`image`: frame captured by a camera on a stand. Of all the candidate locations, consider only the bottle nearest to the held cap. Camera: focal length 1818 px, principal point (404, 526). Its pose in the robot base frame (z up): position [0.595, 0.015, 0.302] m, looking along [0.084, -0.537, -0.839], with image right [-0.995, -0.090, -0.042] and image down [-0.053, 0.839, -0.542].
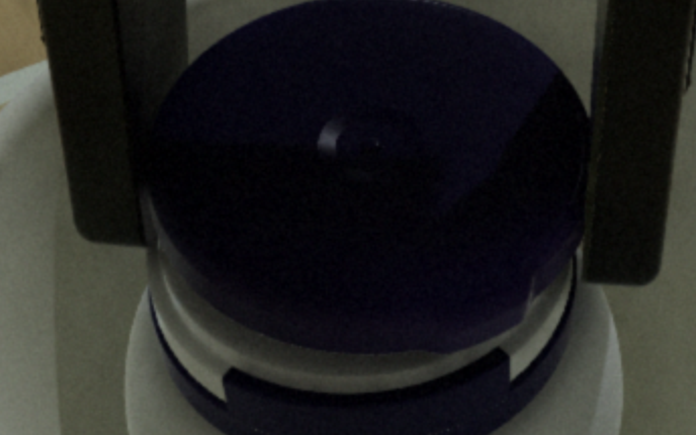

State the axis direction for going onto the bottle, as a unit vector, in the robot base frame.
[0.00, 0.00, -1.00]
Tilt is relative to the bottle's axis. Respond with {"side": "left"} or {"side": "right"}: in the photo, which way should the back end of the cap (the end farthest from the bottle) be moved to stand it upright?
{"side": "left"}
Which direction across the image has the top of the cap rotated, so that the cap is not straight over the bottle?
Right
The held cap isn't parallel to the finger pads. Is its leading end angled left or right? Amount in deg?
Left, 0.4°
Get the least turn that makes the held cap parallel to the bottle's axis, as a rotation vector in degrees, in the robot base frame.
[1, 2, 0]
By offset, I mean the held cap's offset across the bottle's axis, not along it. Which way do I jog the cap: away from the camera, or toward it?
toward
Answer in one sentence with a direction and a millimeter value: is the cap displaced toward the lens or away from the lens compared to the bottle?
It is displaced 2 mm away from the lens.
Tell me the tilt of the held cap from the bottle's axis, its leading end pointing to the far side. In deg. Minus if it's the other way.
0.9
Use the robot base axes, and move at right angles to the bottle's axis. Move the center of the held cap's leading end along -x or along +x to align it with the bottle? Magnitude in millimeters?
+x, 2 mm
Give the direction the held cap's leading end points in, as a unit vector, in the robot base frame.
[0.03, -0.01, -1.00]
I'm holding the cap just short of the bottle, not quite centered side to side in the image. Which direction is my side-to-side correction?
Leftward.
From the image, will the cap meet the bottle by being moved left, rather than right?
Yes
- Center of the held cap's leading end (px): (375, 185)
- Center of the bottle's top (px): (356, 218)
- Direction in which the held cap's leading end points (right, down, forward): [0.01, 0.53, 0.85]
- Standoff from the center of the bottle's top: 2 mm
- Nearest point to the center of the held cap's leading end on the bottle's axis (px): (355, 200)
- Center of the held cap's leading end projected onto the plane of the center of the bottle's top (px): (376, 204)
